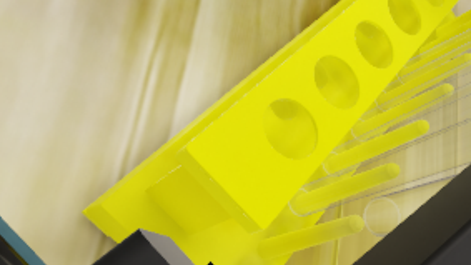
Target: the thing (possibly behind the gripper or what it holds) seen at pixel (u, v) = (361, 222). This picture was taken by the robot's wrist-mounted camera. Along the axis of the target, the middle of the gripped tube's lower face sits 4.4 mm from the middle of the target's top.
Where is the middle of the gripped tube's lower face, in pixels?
x=382, y=216

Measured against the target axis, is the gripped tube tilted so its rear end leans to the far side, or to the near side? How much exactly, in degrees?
Near side, 24°

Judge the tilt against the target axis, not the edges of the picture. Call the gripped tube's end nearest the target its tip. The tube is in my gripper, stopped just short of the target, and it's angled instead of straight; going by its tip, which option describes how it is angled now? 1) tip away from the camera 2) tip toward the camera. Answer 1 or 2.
1

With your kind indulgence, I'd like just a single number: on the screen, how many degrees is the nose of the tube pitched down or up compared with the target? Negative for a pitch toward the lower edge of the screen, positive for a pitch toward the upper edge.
+2°

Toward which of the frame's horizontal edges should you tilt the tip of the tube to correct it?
Toward the bottom edge

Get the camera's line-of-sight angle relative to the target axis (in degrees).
41°

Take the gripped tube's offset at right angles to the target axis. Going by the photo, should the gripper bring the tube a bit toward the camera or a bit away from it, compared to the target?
A bit toward the camera, 7.0 mm.

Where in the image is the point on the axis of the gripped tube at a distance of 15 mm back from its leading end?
x=397, y=214
